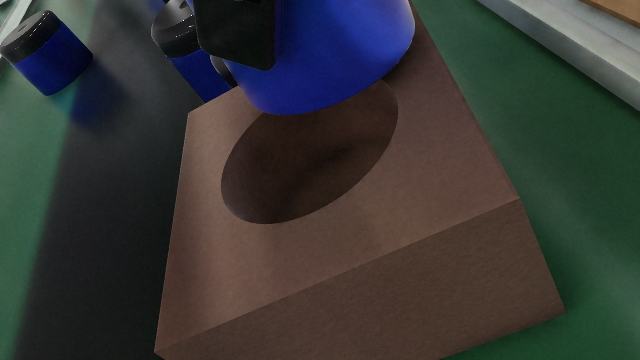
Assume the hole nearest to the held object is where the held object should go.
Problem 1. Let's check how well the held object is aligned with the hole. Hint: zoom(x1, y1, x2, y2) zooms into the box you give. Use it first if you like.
zoom(180, 0, 540, 360)
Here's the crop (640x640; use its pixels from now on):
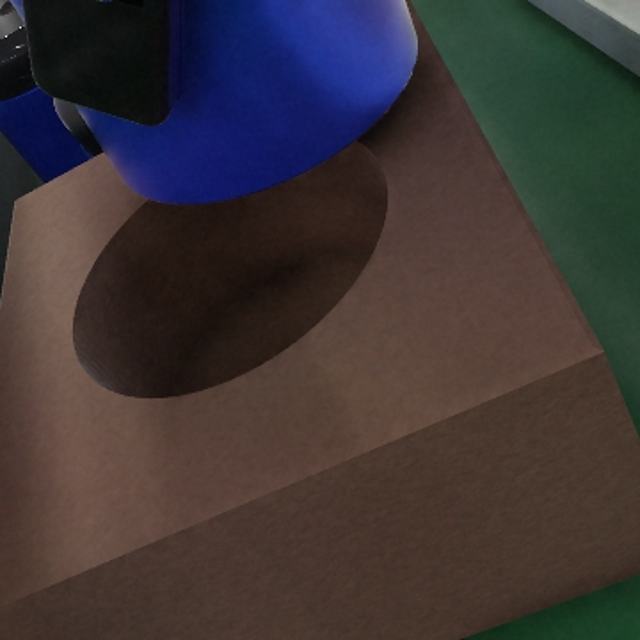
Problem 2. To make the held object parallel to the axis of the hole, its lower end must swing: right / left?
right
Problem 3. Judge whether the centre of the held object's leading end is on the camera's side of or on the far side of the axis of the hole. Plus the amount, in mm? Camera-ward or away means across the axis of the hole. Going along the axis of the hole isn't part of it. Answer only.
far side, 25.0 mm
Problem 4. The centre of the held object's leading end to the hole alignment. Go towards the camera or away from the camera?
towards
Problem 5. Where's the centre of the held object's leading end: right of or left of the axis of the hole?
right
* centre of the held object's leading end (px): (260, 96)
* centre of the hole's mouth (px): (221, 252)
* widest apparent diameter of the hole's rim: 361 px
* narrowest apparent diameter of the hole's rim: 202 px
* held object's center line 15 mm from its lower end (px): (227, 26)
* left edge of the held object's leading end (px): (119, 176)
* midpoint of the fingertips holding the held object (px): (185, 7)
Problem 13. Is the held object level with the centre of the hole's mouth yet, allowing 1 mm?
no
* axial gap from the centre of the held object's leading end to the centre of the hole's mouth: 6.8 mm
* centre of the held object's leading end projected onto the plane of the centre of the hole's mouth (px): (277, 124)
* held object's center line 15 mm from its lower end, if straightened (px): (220, 29)
